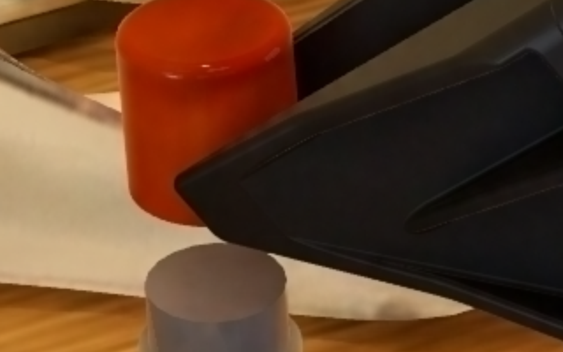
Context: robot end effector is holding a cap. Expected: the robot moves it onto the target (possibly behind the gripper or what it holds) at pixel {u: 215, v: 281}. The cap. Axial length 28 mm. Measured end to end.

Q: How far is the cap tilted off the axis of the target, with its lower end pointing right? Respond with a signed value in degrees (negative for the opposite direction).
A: 1

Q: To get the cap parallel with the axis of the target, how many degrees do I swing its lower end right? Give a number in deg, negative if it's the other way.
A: -1

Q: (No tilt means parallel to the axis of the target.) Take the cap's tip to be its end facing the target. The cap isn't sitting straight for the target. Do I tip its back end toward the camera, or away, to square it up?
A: Toward

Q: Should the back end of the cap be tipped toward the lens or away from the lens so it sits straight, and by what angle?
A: Toward the lens, 2°

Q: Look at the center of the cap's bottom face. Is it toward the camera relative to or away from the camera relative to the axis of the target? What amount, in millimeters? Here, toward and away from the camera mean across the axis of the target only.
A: Away, 3 mm

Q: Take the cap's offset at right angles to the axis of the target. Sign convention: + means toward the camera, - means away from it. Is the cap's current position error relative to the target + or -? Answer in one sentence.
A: The error is -.
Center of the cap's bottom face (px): (216, 181)
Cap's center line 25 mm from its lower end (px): (205, 38)
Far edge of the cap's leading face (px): (213, 137)
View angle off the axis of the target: 56 degrees
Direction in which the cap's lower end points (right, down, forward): [0.09, 0.88, 0.47]
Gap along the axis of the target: 16 mm
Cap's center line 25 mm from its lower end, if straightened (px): (208, 40)
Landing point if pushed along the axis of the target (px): (221, 268)
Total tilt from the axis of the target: 2 degrees
